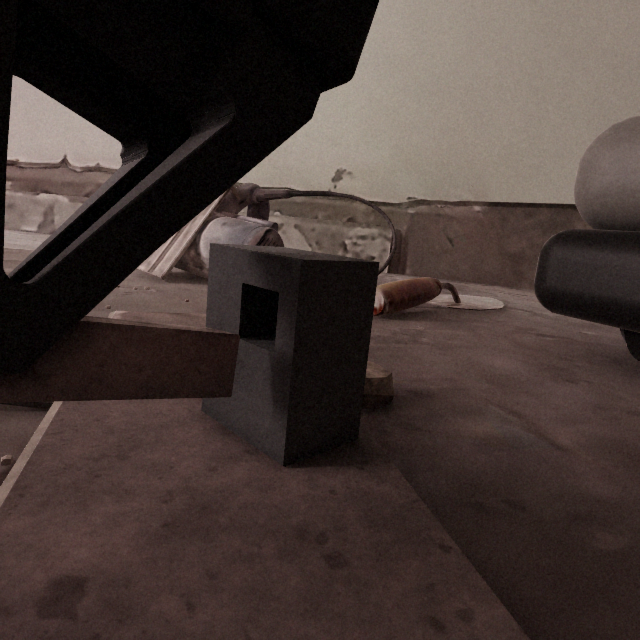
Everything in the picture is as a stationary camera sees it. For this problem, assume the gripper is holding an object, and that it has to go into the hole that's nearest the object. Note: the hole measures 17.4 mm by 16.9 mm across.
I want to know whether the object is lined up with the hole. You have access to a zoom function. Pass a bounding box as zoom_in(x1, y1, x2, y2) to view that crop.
zoom_in(0, 240, 360, 600)
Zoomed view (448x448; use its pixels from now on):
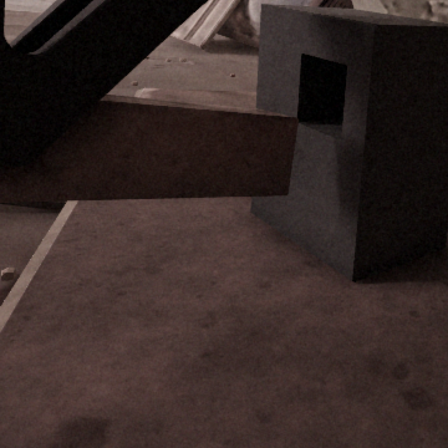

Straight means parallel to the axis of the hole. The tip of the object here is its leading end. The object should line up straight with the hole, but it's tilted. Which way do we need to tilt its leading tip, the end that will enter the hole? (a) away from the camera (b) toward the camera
b

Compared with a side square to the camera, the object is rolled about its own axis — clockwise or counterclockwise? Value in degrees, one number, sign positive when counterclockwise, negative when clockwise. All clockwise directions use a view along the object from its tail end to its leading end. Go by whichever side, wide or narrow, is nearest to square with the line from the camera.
-8.3

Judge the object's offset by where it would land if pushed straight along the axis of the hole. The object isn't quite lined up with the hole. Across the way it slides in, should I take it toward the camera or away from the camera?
away

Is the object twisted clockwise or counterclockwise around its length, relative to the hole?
Counterclockwise

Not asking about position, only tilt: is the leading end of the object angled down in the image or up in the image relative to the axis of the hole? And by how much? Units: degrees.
9.1° down

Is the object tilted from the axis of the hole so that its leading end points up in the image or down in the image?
Down
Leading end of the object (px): [273, 150]
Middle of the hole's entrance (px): [320, 95]
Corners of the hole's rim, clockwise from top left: [301, 53], [347, 65], [341, 140], [296, 122]
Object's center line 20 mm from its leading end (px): [179, 146]
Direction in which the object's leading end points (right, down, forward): [0.71, 0.10, 0.70]
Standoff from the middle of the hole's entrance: 15 mm
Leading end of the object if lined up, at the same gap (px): [261, 99]
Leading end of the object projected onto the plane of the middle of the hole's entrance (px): [333, 141]
